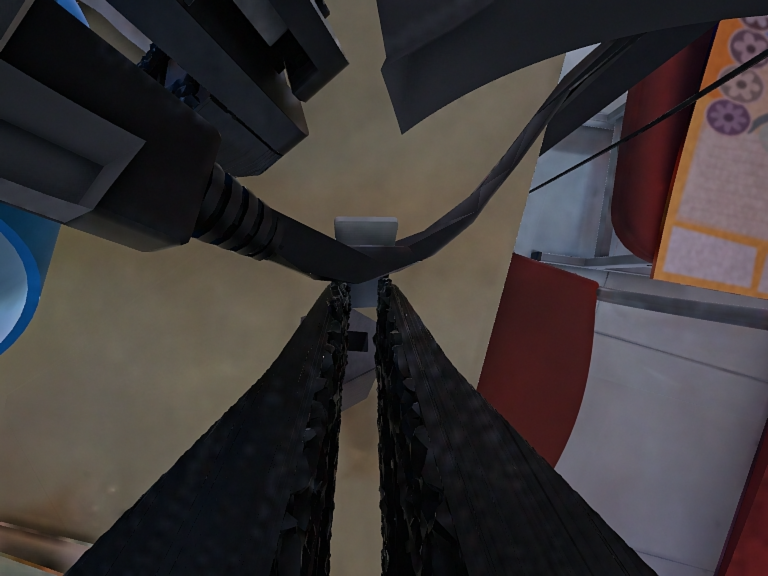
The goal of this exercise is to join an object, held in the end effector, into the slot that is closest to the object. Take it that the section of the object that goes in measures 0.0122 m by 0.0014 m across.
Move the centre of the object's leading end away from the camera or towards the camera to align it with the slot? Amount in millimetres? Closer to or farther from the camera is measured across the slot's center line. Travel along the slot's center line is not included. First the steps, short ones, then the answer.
Leading end at (361, 305), slot at (340, 339)
Gap along the axis ≈ 18.6 mm
Pushed straight in, it lands at (353, 340)
Its miss has a component of 2.3 px away from the camera
Scale that way ≈ 2.71 px/mm
Offset = 2.3 / 2.71 = 0.8 mm
=> towards, 0.8 mm
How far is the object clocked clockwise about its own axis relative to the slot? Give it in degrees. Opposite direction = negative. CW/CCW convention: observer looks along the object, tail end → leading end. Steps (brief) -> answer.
Across its leading end, its midline runs from (340, 306) to (382, 304)
Matched to the slot, that would run from (340, 305) to (383, 306)
So it's rolled about 5° counterclockwise
=> -5
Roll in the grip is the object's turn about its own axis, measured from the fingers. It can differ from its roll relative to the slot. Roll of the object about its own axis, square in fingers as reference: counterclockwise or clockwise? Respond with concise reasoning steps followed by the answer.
Across its leading end, its midline runs from (340, 306) to (382, 304)
Square in the fingers, that would run from (340, 305) to (383, 306)
So it's rolled about 5° counterclockwise
=> counterclockwise
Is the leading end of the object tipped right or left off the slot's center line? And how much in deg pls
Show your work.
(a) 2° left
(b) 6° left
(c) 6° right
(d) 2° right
Leading end at (361, 305)
30 mm back along its center line: (367, 223)
If it were straight, that would be at (384, 216)
The difference has a component of 15.4 px left
At about 5.07 px/mm, that's 15.4 / 5.07 = 3.0 mm
Its tail end leans asin(3.0 / 30) = 6° that way, so its leading end points right
=> c
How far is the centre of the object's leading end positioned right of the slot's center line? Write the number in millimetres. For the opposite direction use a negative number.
4.1
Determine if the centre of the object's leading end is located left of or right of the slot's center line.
right
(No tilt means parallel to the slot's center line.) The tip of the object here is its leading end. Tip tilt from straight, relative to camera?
6° away from the camera.
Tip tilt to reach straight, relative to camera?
6° toward the camera.
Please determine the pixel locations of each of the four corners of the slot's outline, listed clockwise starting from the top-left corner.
(312, 327), (368, 332), (368, 352), (309, 348)
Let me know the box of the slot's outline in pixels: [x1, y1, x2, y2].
[309, 327, 368, 352]
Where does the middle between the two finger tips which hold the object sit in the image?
(362, 297)
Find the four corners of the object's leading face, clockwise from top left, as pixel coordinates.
(340, 304), (382, 302), (383, 307), (340, 309)
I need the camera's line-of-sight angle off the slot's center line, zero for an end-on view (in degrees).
31°
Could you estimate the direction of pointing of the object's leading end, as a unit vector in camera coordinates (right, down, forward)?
[-0.10, 0.58, 0.81]
